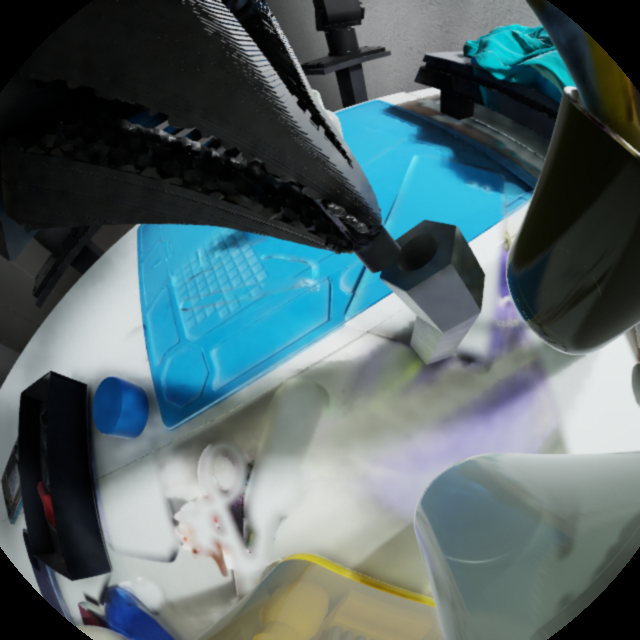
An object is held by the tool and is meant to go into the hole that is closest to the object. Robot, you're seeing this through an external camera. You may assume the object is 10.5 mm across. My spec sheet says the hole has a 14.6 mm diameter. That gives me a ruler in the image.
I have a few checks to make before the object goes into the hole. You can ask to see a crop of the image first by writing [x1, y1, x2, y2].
[290, 190, 470, 370]
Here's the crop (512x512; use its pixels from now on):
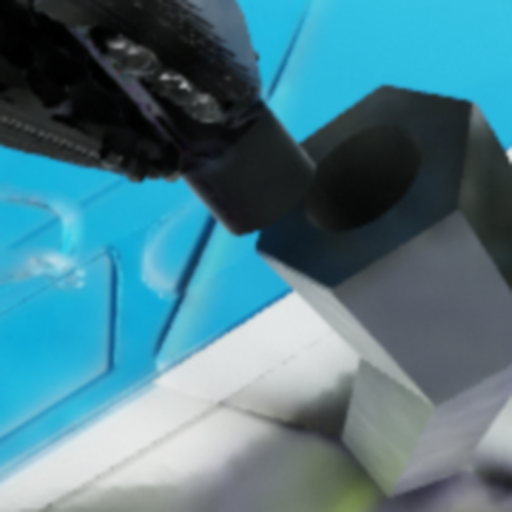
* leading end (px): [270, 197]
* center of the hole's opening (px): [361, 176]
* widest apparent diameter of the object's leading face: 109 px
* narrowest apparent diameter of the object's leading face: 44 px
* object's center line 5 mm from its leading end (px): [238, 158]
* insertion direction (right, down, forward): [0.71, 0.49, 0.51]
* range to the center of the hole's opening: 8.3 cm
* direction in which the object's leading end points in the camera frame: [0.68, 0.62, 0.39]
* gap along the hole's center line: 9 mm
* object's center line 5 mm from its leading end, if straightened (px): [238, 164]
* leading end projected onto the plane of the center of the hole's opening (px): [320, 250]
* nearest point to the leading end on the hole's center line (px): [314, 120]
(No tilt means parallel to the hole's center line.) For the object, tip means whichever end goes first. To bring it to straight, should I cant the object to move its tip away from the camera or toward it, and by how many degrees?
Tip away from the camera, 9.6°
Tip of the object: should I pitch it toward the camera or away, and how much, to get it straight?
Away, 9.6°
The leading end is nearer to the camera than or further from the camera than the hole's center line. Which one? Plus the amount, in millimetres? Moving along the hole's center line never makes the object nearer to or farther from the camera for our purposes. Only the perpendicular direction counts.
5 mm nearer
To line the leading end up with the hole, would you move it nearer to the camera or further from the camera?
further
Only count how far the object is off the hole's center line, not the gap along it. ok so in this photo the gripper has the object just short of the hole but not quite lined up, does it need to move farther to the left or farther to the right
farther to the right
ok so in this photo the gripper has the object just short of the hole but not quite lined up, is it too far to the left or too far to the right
too far to the left
